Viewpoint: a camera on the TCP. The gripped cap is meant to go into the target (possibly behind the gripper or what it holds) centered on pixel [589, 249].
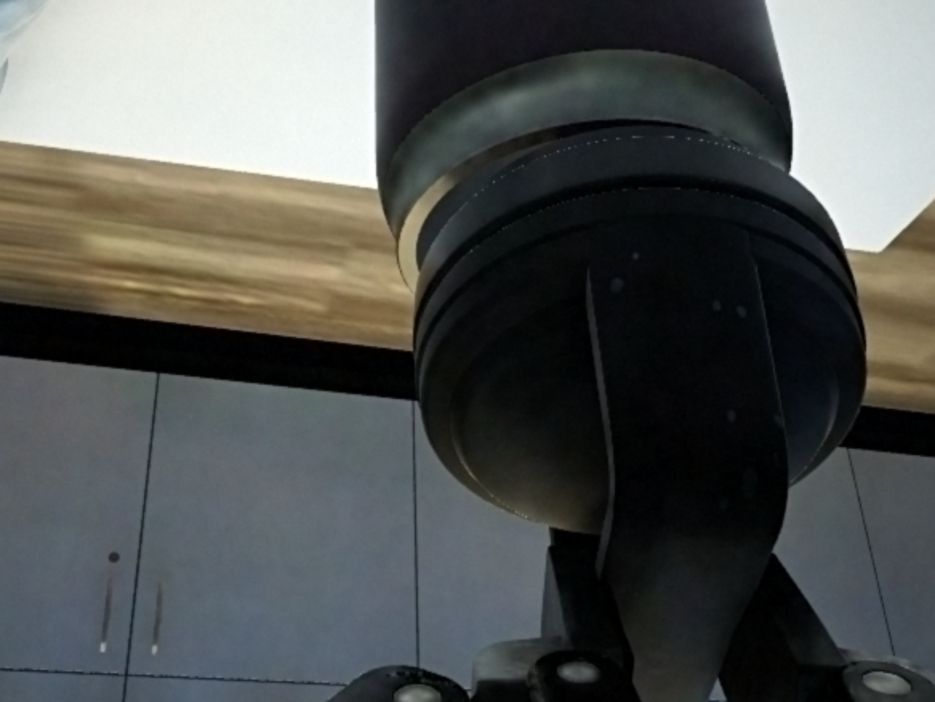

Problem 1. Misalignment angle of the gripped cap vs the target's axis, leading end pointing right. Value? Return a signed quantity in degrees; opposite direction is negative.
0.2
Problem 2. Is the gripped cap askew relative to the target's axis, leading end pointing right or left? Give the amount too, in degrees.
right, 0.2 degrees
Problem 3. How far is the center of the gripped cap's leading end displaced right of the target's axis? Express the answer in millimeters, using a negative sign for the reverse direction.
5.3
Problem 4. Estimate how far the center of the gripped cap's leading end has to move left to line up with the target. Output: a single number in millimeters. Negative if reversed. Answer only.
5.3
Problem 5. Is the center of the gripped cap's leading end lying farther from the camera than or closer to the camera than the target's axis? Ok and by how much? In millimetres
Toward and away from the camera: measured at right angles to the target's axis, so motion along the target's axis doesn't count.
closer, 8.3 mm
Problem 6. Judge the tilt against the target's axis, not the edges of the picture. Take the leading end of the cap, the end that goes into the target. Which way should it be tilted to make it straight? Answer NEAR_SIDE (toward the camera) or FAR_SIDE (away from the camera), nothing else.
NEAR_SIDE
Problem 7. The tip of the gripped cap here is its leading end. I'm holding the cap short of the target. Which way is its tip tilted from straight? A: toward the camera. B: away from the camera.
B
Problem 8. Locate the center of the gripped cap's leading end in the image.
(621, 279)
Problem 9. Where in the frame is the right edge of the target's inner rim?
(770, 224)
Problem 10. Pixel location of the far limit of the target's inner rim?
(601, 336)
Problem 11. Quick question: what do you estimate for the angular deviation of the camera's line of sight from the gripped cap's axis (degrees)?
43.8 degrees
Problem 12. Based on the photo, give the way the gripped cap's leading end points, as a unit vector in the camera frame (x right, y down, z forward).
[0.04, -0.75, 0.66]
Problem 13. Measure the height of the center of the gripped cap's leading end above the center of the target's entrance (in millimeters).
13.4 mm
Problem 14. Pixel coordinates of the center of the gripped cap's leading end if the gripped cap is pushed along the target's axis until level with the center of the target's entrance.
(613, 221)
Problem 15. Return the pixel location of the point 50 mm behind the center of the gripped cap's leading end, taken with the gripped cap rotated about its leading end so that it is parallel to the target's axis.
(653, 530)
